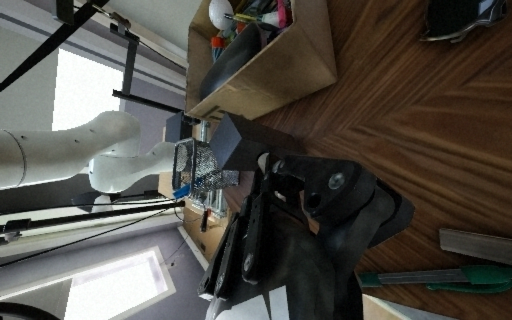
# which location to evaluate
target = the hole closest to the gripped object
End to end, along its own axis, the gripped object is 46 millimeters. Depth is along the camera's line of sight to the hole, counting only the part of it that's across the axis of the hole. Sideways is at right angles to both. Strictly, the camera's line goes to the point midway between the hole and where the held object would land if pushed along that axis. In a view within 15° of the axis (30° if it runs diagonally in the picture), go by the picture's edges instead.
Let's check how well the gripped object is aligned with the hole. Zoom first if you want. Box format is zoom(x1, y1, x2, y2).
zoom(220, 100, 320, 200)
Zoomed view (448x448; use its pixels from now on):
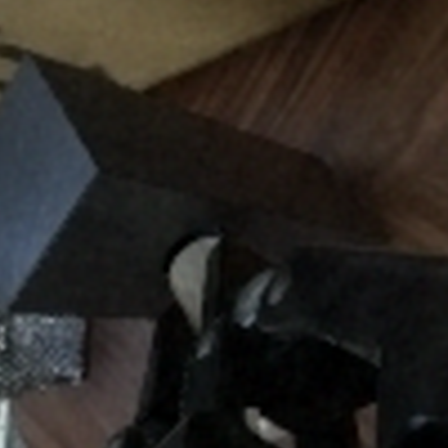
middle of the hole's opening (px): x=195, y=252
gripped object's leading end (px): x=198, y=261
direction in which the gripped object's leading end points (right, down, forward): [-0.39, -0.70, 0.60]
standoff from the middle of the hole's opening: 3 mm
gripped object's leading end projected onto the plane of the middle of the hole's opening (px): x=193, y=252
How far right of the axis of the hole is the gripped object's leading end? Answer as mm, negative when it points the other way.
0
